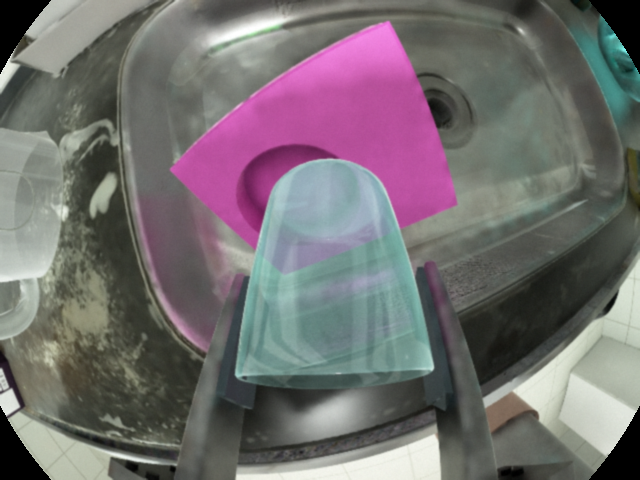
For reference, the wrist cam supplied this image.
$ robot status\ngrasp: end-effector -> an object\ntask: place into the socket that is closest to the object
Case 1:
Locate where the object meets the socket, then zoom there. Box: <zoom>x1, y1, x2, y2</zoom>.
<zoom>170, 120, 530, 480</zoom>
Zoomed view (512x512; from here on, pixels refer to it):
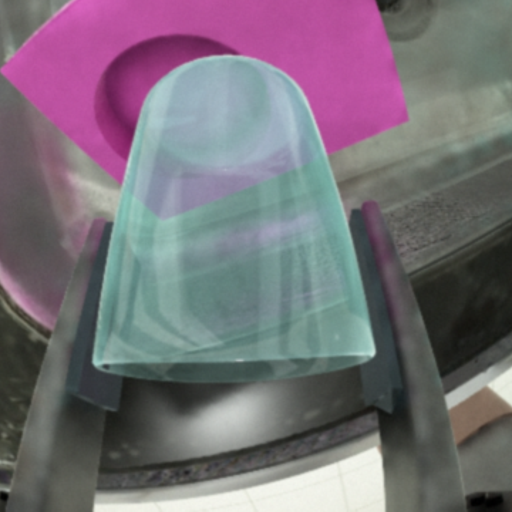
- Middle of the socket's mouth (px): [181, 117]
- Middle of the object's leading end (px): [225, 120]
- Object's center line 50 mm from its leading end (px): [231, 280]
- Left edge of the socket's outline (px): [94, 116]
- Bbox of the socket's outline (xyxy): [94, 34, 270, 178]
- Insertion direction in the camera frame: [0.00, -0.71, 0.70]
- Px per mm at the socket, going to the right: 3.1
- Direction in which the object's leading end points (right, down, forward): [-0.01, -0.79, 0.61]
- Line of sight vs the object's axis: 45°
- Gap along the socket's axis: 6.2 mm
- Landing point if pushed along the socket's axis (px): [224, 109]
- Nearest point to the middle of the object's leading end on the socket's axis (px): [180, 129]
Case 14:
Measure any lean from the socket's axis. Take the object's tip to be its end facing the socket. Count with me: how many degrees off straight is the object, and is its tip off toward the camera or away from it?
7 degrees, toward the camera.
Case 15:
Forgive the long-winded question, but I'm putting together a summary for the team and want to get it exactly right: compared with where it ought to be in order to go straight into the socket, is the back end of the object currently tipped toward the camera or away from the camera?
Away
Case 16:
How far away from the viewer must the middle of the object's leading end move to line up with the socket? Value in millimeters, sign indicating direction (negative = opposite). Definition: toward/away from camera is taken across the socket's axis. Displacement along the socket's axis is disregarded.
3.8
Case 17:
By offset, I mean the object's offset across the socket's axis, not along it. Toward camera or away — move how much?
3.8 mm away from the camera.
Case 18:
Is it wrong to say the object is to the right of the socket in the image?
No
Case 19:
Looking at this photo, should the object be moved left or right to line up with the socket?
It should be moved left.
